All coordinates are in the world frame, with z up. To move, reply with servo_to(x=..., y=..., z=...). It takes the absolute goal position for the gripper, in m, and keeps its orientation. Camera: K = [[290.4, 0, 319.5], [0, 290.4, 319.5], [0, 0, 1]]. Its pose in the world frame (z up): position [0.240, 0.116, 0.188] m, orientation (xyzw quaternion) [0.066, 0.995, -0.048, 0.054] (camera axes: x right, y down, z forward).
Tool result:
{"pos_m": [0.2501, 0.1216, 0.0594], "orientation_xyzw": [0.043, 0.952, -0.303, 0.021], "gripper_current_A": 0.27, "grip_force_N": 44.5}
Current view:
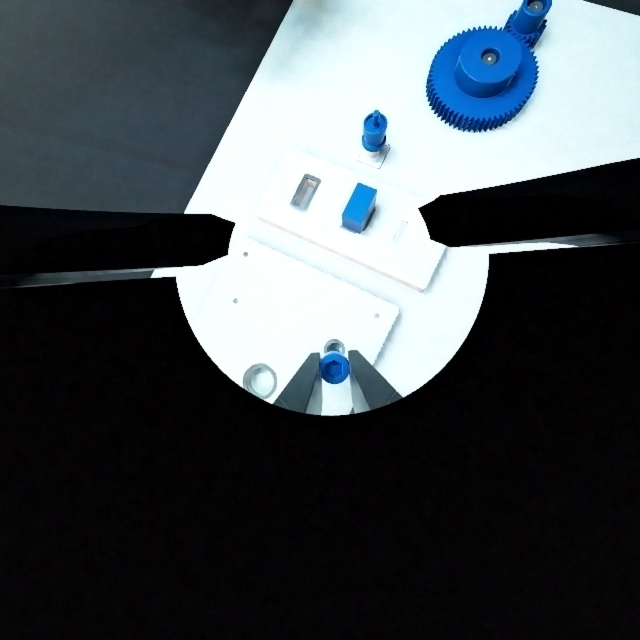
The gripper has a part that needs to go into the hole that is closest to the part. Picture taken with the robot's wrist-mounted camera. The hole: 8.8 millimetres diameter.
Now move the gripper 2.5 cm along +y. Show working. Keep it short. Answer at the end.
Now at [0.2501, 0.1216, 0.0594]
Move by [0.0000, 0.0250, 0.0000]
x: 0.2501 + 0.0000 = 0.2501
y: 0.1216 + 0.0250 = 0.1466
z: 0.0594 + 0.0000 = 0.0594
Final answer: servo_to(x=0.2501, y=0.1466, z=0.0594)
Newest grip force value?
44.5 N
